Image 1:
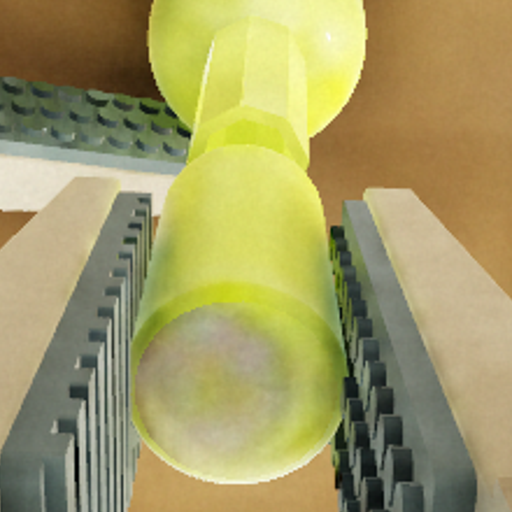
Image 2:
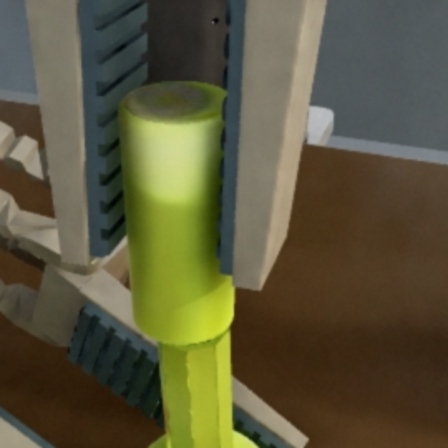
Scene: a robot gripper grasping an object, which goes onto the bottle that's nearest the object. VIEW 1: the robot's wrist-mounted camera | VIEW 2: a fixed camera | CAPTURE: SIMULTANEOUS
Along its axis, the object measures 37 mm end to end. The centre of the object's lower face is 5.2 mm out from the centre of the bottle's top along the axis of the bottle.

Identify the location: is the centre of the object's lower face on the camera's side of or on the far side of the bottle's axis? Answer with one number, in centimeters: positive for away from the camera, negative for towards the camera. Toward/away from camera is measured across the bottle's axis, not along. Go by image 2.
-0.4

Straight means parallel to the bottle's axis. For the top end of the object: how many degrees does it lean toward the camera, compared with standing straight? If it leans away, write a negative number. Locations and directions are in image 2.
-4°

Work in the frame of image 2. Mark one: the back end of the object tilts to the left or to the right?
right
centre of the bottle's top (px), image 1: (247, 165)
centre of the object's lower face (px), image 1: (242, 222)
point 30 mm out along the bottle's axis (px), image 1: (238, 302)
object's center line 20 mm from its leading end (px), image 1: (239, 302)
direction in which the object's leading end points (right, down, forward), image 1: [0.02, -0.54, 0.84]
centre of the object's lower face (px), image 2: (183, 317)
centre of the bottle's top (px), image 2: (192, 326)
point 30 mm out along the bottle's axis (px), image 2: (183, 171)
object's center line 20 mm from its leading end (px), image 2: (181, 208)
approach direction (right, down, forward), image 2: [0.04, 0.73, 0.69]
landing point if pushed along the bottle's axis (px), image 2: (184, 341)
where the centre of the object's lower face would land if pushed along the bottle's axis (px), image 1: (243, 201)
